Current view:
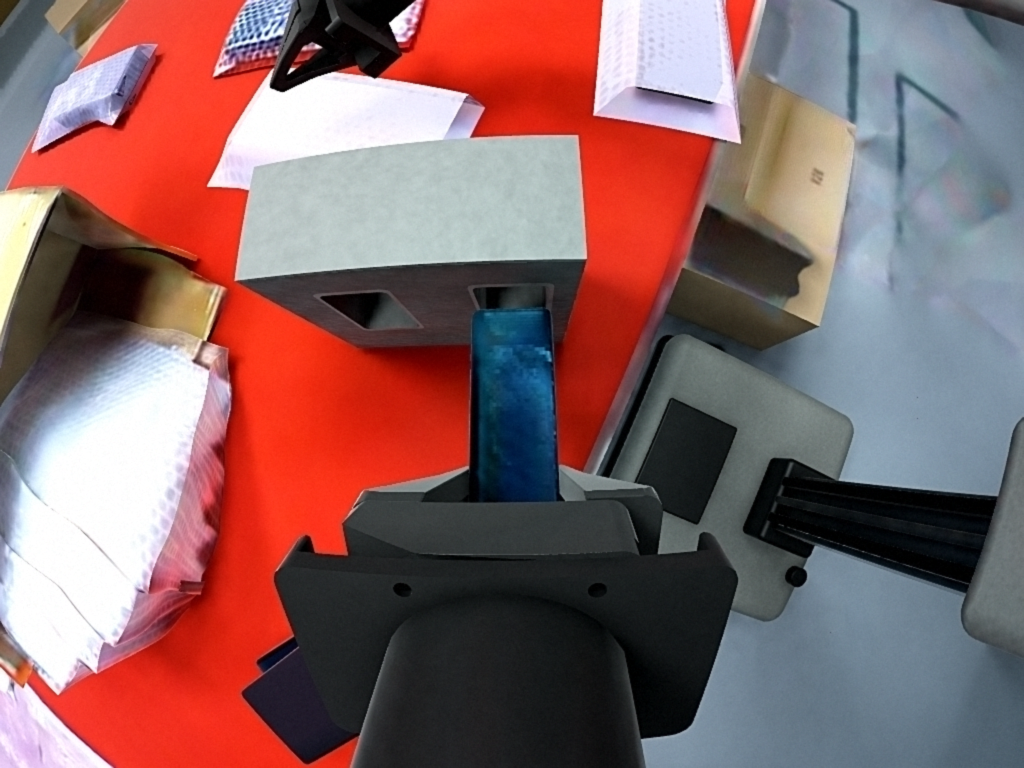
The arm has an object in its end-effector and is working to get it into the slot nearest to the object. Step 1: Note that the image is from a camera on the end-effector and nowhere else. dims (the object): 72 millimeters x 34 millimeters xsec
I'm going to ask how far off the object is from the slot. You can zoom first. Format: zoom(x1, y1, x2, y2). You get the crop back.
zoom(350, 180, 680, 510)
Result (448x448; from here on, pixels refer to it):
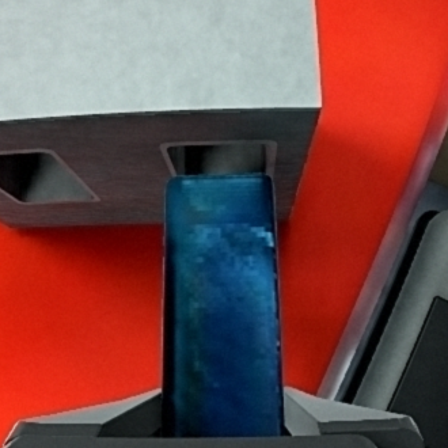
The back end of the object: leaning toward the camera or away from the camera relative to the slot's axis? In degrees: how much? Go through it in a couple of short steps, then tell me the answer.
If it were straight, the object would be seen about 79° from end-on
It's seen about 64° from end-on
Its back end leans 79 - 64 = 15° toward the camera, so its leading end points away from the camera
=> Toward, 15°
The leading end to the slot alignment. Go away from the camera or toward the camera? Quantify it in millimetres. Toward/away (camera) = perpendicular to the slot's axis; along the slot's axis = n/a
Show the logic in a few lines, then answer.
Leading end at (223, 220), slot at (222, 173)
Gap along the axis ≈ 20.6 mm
Pushed straight in, it lands at (222, 164)
Its miss has a component of 9.2 px toward the camera
Scale that way ≈ 0.73 px/mm
Offset = 9.2 / 0.73 = 12.6 mm
=> Away, 12.6 mm
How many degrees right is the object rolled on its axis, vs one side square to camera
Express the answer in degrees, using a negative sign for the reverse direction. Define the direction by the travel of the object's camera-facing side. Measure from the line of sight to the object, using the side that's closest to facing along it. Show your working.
Across its leading end, its midline runs from (178, 221) to (268, 218)
Square to the camera, that would run from (178, 220) to (268, 219)
So it's rolled about 2° left
=> -2
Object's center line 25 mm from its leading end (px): (224, 286)
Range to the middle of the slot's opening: 25.6 cm
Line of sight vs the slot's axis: 75°
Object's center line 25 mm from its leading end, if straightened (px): (224, 290)
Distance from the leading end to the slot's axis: 12.6 mm
